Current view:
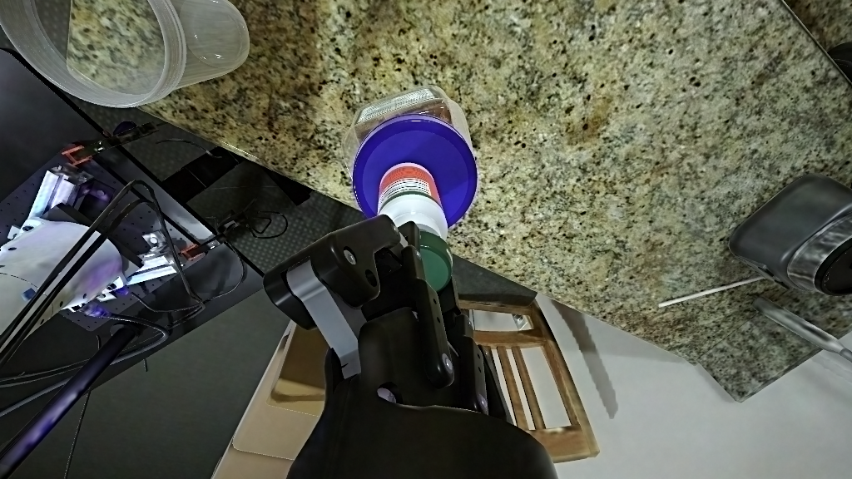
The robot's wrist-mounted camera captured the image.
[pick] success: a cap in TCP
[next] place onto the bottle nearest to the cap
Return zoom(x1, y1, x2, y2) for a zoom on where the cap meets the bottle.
zoom(350, 180, 490, 320)
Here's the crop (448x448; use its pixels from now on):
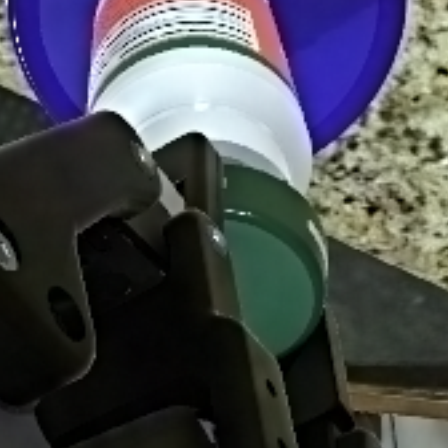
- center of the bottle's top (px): (204, 221)
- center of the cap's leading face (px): (227, 248)
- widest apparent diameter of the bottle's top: 188 px
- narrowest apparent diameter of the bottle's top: 157 px
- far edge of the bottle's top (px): (214, 297)
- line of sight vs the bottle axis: 32 degrees
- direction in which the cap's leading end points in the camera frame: [0.09, -0.54, 0.84]
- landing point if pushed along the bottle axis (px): (223, 220)
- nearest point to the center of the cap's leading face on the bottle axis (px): (207, 249)
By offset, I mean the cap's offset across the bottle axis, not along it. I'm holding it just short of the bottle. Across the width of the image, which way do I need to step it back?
To the left.
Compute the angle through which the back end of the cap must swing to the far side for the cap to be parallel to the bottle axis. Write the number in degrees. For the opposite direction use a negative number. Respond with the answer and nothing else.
-1
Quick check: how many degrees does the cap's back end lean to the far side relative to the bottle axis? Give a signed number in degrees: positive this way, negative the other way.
1
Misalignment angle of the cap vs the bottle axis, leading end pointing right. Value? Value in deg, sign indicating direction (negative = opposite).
10
